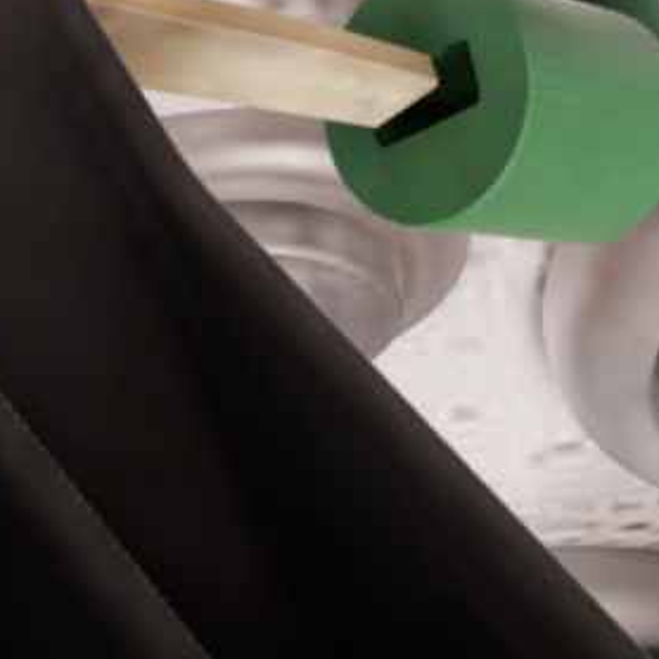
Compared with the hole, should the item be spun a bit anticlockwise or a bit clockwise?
clockwise
